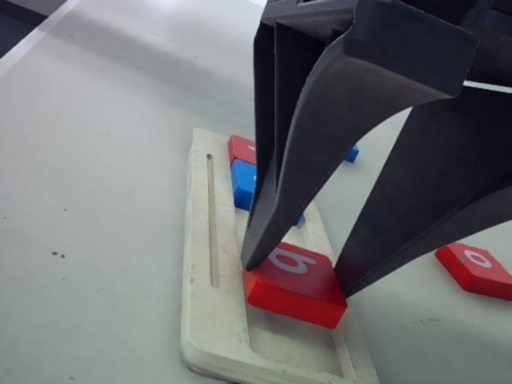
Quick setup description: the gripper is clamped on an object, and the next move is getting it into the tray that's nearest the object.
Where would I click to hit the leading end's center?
(286, 289)
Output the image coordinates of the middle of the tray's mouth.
(283, 268)
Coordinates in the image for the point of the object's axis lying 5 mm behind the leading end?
(292, 277)
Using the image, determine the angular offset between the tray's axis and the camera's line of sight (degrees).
62
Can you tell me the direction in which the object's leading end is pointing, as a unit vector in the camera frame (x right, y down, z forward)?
[-0.39, 0.84, 0.37]
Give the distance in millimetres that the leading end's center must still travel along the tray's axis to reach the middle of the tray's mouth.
2 mm
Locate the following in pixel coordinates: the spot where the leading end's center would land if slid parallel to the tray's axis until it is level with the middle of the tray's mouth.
(283, 294)
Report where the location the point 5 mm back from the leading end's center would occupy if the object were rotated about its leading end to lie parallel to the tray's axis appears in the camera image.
(292, 278)
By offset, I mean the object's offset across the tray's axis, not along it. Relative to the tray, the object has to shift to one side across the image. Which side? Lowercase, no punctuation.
left
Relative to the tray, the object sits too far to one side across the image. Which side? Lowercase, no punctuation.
right
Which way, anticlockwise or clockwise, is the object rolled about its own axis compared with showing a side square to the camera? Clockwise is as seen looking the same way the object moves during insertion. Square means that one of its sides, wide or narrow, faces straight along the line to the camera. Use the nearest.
Anticlockwise
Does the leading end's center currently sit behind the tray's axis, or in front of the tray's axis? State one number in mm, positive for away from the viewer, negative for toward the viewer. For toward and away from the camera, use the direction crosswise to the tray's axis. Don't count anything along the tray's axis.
-17
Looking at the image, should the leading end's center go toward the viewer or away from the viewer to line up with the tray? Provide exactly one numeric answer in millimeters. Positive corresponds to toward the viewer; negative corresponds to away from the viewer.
-17
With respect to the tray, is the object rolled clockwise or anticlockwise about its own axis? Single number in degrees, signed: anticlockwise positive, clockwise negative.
1
